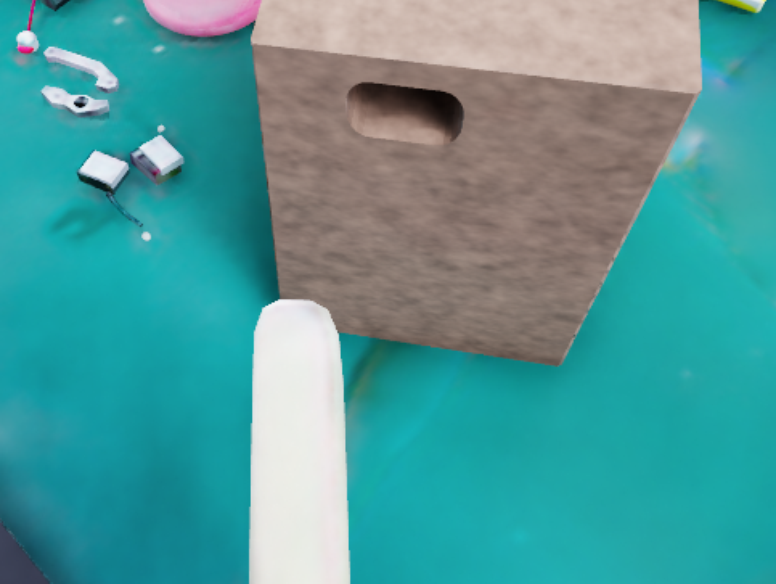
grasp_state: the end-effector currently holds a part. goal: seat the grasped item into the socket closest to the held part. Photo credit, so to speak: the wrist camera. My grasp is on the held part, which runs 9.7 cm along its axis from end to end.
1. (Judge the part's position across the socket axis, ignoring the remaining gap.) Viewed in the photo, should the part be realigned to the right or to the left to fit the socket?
Right
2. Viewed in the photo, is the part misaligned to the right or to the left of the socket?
Left
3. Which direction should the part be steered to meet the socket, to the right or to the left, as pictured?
It should be steered to the right.
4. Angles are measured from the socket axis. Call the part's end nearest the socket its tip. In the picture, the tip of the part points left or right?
left
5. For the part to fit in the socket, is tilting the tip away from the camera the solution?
Yes
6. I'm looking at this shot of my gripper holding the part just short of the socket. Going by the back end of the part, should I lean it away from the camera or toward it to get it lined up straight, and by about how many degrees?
Toward the camera, 10°
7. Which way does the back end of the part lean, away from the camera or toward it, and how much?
Away from the camera, 10 degrees.
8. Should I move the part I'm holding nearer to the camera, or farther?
I should move it nearer.
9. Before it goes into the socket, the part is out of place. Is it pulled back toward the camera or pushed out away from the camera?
Pushed out
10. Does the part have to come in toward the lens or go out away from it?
in
